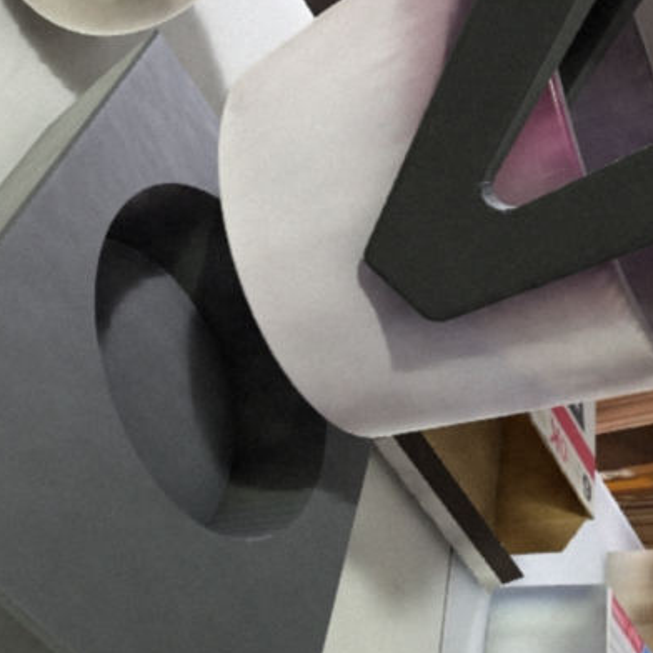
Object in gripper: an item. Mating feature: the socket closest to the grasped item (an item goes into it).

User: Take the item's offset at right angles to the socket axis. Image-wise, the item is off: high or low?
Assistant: High
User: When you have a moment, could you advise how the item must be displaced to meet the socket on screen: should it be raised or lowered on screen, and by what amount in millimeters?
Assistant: Lowered, 13 mm
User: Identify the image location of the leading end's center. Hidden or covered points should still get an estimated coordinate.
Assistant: (336, 247)
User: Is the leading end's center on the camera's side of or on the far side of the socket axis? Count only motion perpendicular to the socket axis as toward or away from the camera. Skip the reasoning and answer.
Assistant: far side
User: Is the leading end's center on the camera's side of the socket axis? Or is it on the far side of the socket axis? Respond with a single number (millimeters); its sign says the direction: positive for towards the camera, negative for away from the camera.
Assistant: -14
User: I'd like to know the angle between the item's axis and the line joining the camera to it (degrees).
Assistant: 68
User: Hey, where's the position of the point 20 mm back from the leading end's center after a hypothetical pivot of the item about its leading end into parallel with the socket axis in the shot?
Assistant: (450, 197)
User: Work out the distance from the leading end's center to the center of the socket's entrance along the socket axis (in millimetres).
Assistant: 22
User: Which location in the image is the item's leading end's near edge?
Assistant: (237, 279)
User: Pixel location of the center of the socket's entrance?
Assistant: (226, 357)
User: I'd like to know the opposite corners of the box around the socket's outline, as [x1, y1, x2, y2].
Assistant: [94, 184, 326, 539]
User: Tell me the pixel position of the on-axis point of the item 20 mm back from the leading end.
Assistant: (450, 200)
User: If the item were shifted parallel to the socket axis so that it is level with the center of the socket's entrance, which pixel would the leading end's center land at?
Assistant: (238, 290)
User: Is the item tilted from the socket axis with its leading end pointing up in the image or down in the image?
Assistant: up
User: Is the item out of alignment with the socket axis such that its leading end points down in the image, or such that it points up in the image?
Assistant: up
